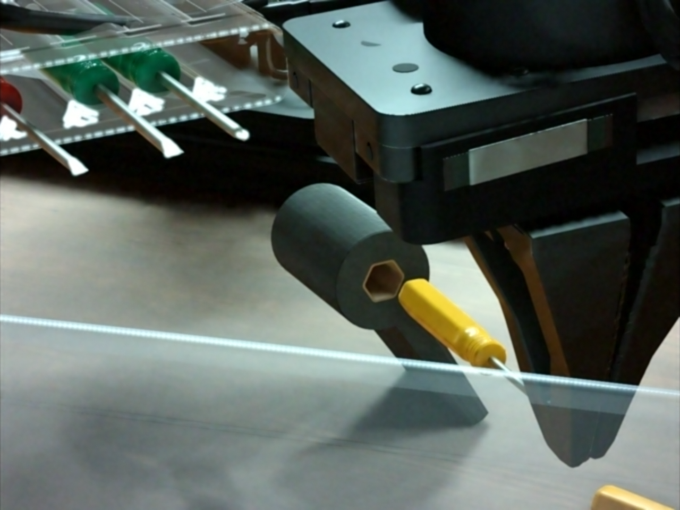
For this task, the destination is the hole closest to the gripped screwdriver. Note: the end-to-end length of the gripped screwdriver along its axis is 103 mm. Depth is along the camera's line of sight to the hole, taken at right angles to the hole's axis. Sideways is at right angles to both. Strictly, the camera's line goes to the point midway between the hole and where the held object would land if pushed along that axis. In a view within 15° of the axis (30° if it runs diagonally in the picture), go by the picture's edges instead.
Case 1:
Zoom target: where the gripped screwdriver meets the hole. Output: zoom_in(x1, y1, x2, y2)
zoom_in(320, 220, 500, 400)
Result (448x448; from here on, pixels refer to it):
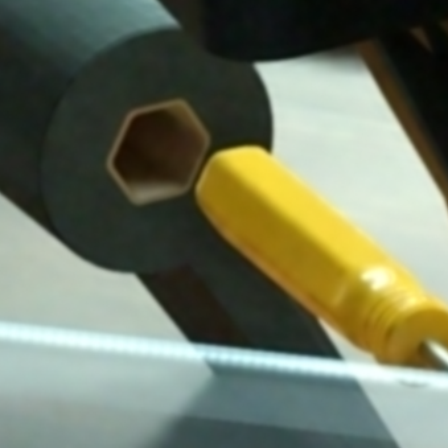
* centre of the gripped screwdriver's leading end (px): (231, 182)
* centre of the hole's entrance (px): (158, 152)
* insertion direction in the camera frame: [-0.42, -0.32, 0.85]
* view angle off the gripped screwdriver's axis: 28 degrees
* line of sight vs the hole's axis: 33 degrees
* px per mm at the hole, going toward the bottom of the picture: 9.1
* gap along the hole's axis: 17.4 mm
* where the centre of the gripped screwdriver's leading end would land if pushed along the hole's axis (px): (158, 129)

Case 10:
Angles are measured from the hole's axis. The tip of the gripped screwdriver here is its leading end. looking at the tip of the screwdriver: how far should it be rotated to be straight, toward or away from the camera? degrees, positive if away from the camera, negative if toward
-6°

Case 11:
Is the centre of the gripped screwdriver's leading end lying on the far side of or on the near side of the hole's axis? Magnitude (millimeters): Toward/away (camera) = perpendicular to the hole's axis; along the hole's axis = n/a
near side, 1.7 mm

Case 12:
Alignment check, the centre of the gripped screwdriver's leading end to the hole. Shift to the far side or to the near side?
far side
